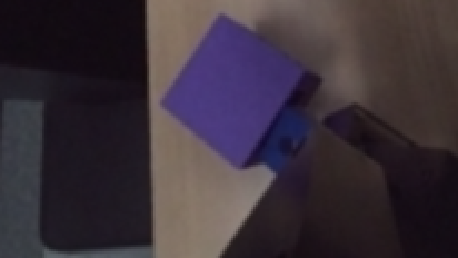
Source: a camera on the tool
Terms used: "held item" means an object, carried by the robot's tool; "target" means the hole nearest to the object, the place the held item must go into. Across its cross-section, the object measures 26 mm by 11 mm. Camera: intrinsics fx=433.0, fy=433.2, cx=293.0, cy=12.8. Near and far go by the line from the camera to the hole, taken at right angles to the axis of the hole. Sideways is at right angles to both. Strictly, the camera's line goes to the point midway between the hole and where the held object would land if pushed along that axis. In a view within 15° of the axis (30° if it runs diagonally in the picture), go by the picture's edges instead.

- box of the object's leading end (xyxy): [258, 104, 300, 158]
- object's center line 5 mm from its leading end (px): x=287, y=138
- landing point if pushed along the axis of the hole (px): x=275, y=128

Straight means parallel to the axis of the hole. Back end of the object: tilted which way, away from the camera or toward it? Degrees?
Toward the camera, 14.1°

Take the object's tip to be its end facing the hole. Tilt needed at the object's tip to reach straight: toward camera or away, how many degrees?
Toward, 14.1°

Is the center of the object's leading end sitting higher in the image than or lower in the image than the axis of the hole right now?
lower

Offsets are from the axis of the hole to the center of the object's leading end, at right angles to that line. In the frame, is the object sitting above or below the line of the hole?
Below

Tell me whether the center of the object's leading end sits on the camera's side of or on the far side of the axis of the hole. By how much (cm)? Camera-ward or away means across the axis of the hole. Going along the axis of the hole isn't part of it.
Unclear from this view: probably between 1.4 cm to the camera's side and 0.3 cm to the far side. I'd look again from closer, or from another side.
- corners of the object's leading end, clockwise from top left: x=285, y=105, x=300, y=104, x=274, y=155, x=258, y=158
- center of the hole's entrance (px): x=281, y=121
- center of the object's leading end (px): x=279, y=131

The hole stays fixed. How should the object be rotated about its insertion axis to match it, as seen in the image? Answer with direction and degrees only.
clockwise 13.5 degrees

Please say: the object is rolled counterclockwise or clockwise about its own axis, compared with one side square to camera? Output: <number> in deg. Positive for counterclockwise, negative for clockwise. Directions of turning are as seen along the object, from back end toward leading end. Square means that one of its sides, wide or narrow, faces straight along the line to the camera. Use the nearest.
25.8
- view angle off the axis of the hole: 76.1°
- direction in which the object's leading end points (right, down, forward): [-0.69, -0.44, 0.57]
